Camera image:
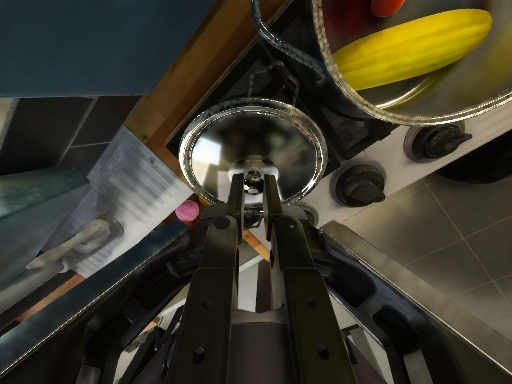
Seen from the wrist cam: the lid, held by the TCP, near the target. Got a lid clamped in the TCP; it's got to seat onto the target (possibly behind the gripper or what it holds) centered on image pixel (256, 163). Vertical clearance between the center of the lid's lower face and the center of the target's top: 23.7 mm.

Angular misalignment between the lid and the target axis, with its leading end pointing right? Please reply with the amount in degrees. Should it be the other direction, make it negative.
-5
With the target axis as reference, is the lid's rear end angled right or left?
Right
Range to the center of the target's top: 14.2 cm
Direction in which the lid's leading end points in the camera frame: [-0.01, -0.77, 0.64]
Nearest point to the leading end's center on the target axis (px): [253, 171]
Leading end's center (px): [253, 171]
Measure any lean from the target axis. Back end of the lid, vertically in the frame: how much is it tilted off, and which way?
26°, down
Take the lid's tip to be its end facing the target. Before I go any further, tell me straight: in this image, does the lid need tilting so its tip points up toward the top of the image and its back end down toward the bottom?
No
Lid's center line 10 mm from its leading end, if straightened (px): [251, 175]
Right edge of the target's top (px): [317, 165]
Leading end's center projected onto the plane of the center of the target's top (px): [256, 163]
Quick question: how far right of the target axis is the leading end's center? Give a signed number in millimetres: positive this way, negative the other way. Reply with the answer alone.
0
